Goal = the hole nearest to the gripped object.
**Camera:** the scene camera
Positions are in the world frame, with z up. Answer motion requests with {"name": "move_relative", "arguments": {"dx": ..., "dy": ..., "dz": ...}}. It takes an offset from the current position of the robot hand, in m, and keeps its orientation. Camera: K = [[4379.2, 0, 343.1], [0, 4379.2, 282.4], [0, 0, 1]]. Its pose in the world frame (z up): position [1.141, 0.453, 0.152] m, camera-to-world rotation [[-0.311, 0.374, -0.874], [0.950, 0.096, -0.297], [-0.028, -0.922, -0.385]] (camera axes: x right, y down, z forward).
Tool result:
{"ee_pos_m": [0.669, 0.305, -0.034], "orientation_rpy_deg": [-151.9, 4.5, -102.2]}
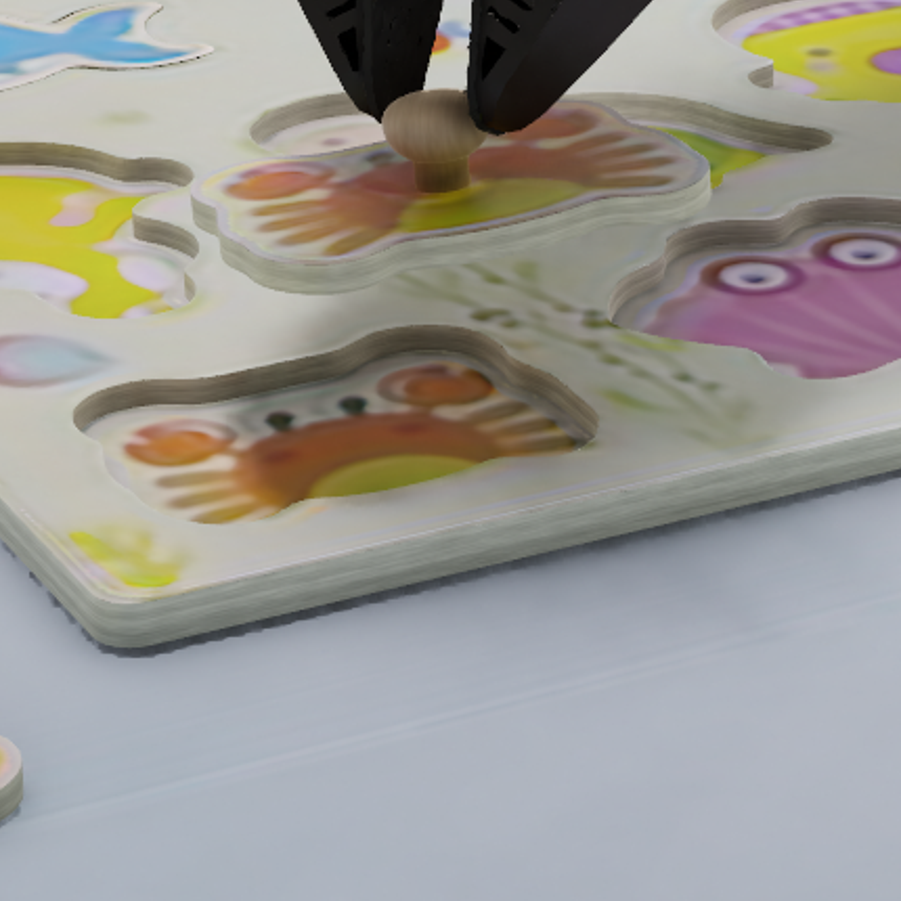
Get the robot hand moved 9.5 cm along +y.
{"name": "move_relative", "arguments": {"dx": 0.000, "dy": 0.095, "dz": 0.000}}
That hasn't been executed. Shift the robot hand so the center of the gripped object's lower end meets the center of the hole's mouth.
{"name": "move_relative", "arguments": {"dx": 0.009, "dy": -0.012, "dz": -0.026}}
